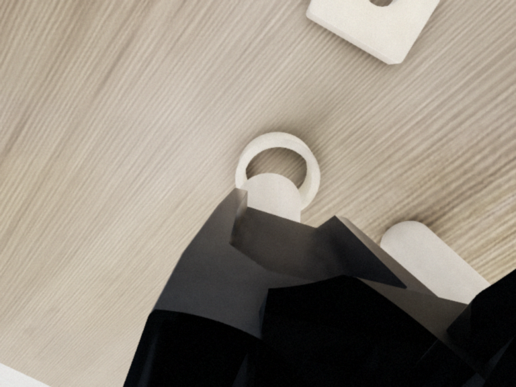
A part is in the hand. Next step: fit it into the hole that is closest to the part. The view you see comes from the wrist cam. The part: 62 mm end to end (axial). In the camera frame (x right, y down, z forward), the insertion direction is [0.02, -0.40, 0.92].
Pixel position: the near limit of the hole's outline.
(274, 147)
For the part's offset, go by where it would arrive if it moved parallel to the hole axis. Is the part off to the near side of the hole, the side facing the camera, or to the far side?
near
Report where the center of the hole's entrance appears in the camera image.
(277, 180)
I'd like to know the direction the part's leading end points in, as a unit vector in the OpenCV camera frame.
[0.00, -0.39, 0.92]
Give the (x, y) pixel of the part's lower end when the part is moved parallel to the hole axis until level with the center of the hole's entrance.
(267, 175)
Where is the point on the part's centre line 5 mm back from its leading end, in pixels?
(268, 209)
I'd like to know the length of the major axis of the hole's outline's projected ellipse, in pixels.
68 px
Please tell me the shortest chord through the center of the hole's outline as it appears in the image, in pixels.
63 px
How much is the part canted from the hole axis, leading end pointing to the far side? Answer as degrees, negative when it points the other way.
0
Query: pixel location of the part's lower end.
(268, 203)
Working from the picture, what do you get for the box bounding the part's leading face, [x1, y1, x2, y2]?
[235, 172, 300, 231]
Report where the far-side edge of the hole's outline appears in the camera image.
(280, 211)
